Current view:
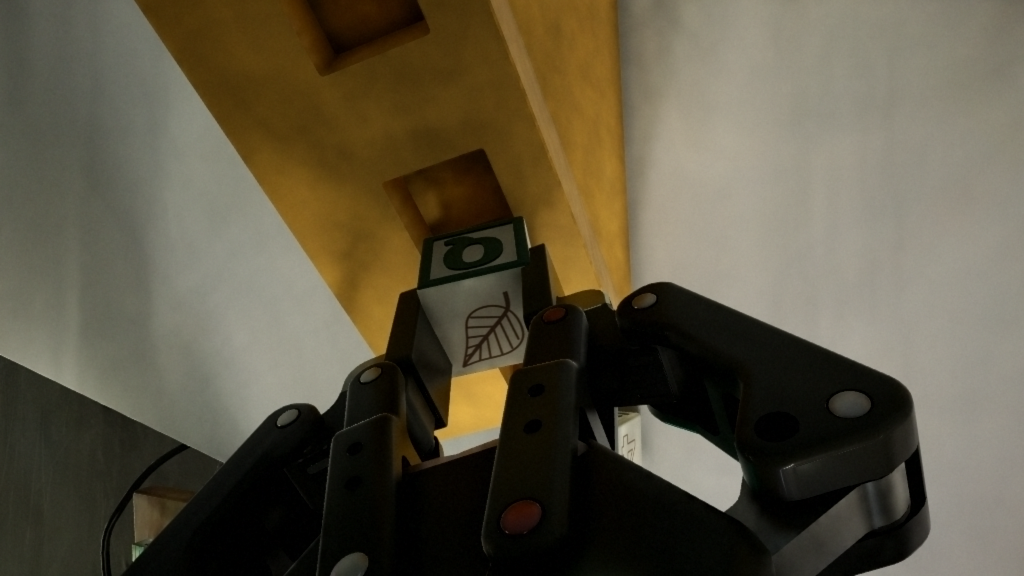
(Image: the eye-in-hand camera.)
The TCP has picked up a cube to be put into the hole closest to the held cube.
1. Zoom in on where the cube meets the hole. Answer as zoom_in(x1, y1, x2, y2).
zoom_in(250, 50, 570, 370)
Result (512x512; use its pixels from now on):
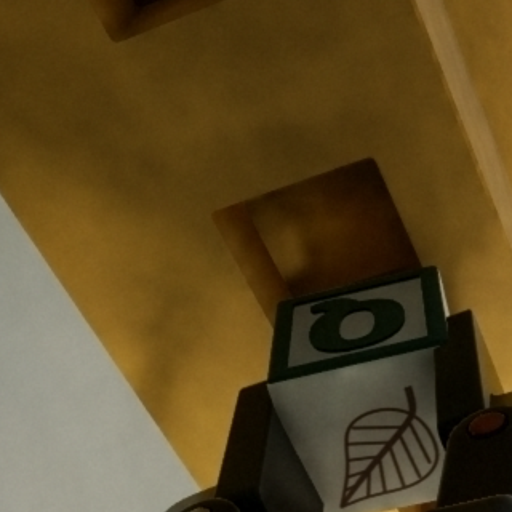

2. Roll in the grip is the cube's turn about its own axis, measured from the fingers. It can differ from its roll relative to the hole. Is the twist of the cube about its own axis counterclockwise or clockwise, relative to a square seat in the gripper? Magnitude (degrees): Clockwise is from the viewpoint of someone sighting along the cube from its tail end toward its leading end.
clockwise, 8°

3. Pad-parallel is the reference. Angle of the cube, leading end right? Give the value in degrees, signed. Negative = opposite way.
0

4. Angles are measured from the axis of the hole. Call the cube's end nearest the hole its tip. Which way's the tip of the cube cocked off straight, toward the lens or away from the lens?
Away

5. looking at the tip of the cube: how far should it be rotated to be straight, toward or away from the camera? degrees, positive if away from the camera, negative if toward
-8°

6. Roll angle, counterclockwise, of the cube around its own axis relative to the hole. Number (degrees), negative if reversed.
-8

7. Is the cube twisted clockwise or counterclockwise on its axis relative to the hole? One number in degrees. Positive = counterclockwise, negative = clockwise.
-8

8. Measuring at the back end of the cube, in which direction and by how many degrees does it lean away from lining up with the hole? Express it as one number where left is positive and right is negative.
-3°

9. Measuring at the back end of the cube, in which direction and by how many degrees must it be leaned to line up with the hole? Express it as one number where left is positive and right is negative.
+3°

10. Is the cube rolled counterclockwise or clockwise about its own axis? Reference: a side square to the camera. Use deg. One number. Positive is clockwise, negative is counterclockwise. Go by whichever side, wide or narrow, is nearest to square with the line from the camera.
-12

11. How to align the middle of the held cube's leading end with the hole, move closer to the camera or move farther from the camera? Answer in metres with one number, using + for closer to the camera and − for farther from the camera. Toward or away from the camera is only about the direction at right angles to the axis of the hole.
0.0103
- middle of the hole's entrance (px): (326, 258)
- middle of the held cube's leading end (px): (375, 351)
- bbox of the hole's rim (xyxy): [208, 155, 438, 349]
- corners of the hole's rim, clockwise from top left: (208, 213), (373, 155), (438, 301), (284, 349)
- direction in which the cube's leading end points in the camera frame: [-0.05, -0.50, 0.86]
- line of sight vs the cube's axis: 29°

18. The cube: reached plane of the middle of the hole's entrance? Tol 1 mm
no
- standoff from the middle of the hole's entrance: 0.0136 m
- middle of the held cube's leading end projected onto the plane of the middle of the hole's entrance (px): (379, 311)
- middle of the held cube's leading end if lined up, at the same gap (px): (319, 297)
